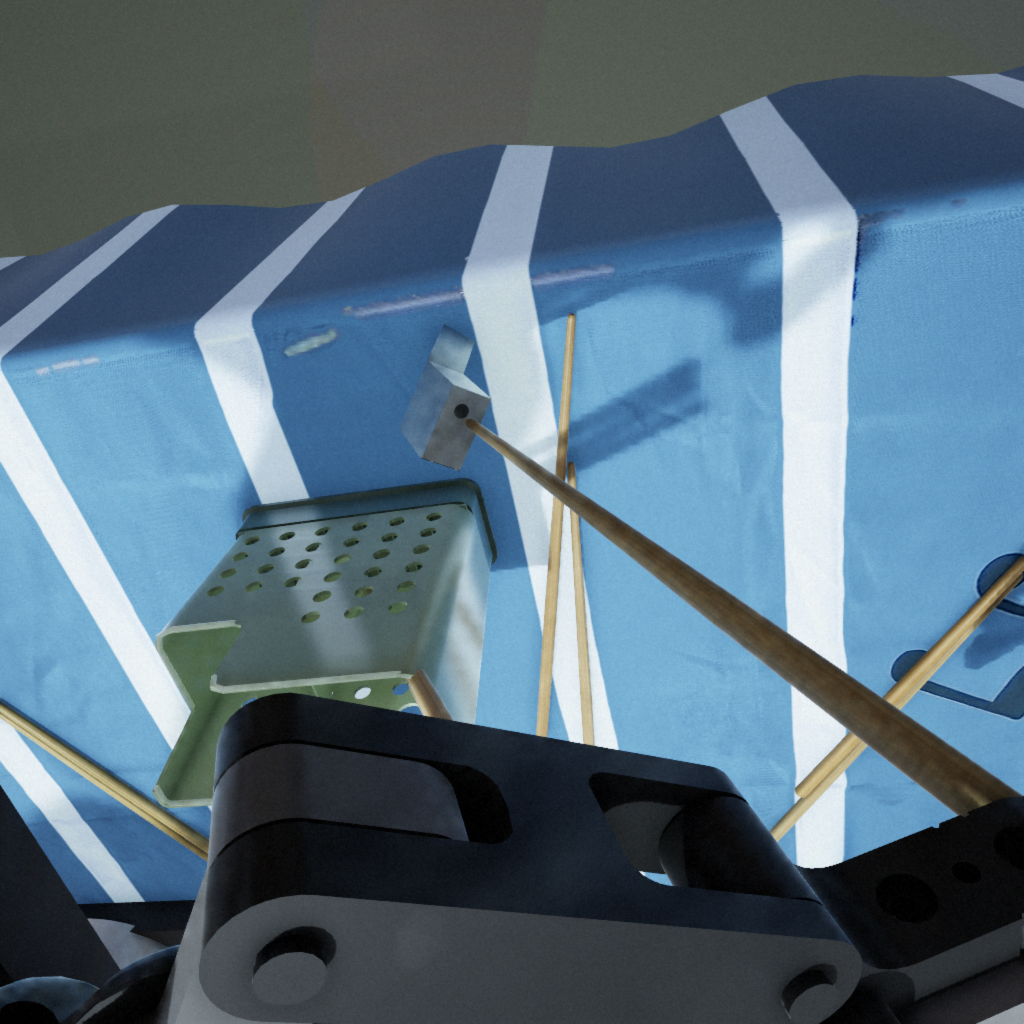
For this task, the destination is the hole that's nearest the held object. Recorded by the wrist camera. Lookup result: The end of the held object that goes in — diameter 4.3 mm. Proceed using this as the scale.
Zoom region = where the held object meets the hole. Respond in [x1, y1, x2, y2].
[420, 390, 520, 490]
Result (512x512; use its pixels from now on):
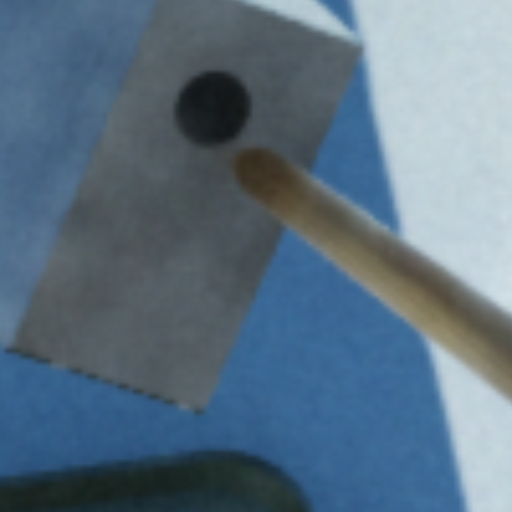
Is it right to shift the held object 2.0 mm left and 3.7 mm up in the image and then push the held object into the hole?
Not yet. Swing the held object's back end 2° left and 3° down in the image, pivoting on its leading end. Then make that move, and slide it straight in.
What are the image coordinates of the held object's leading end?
(248, 163)
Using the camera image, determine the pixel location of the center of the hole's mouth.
(212, 109)
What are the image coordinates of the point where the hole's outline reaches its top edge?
(211, 71)
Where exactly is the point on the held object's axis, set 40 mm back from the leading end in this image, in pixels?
(448, 310)
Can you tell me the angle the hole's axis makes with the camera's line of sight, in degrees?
24°
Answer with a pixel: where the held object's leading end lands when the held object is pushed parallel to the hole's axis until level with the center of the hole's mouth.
(238, 153)
